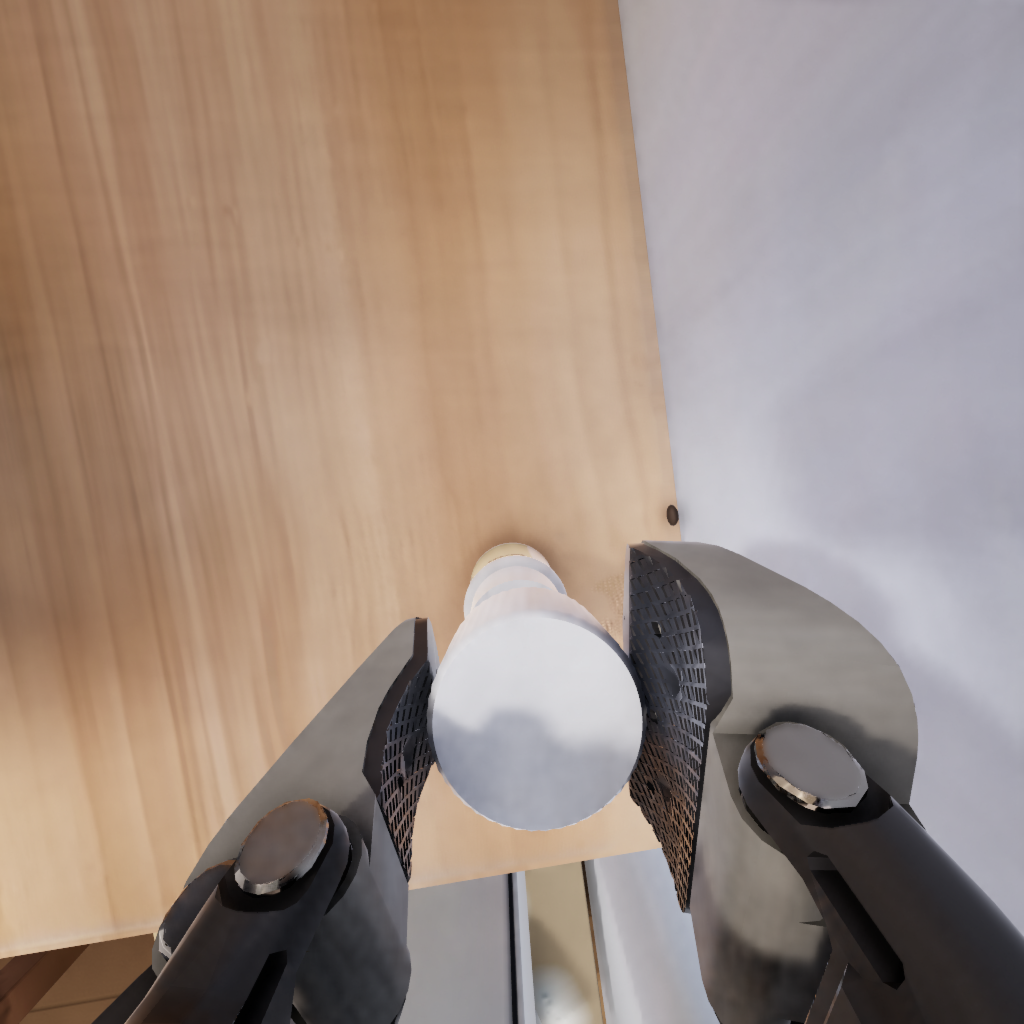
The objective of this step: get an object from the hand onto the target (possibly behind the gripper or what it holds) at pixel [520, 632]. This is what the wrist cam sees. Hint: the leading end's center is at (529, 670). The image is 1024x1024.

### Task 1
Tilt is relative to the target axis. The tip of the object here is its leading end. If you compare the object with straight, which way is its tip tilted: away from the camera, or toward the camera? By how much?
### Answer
Away from the camera, 4 degrees

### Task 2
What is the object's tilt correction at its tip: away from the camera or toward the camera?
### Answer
The tip needs 4° toward the camera.

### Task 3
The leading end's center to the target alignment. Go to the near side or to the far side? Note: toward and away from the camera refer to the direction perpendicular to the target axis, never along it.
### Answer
Far side

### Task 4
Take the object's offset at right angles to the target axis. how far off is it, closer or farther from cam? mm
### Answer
closer, 2.9 mm

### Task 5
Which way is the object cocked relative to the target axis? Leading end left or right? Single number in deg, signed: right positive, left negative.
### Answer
1

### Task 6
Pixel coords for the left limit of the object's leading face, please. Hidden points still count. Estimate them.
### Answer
(447, 685)

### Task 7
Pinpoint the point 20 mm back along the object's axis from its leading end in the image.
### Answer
(535, 711)

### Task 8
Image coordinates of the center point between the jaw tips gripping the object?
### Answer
(527, 621)

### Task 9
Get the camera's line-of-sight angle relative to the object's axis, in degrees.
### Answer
20°

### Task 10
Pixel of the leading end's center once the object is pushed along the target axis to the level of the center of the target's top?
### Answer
(521, 623)

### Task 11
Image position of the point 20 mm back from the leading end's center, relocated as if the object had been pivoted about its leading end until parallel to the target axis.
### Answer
(539, 720)

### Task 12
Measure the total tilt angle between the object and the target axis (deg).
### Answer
4°
